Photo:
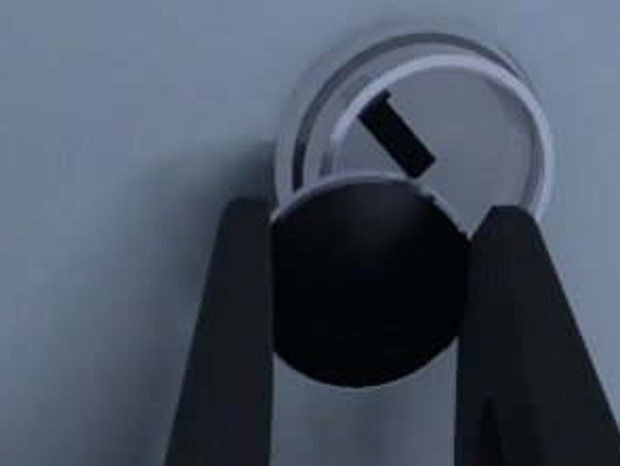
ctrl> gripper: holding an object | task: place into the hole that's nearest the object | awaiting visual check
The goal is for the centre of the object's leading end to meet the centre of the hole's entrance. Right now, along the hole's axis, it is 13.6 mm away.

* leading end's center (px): (359, 271)
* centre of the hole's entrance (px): (440, 178)
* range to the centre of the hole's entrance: 15.0 cm
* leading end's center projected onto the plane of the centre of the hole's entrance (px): (314, 223)

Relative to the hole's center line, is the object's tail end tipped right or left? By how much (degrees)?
12 deg left

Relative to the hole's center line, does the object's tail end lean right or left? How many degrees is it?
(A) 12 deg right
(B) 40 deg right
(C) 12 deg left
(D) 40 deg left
C

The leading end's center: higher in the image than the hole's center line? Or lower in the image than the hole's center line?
lower

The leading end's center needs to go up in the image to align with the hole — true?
yes

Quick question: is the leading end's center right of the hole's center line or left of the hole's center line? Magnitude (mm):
13.2 mm left

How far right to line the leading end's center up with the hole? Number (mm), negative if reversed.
13.2

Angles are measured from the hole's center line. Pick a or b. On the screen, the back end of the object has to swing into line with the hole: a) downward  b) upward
b

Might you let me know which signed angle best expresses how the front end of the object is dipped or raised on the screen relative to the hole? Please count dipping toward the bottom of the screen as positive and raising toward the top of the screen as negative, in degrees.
-3°
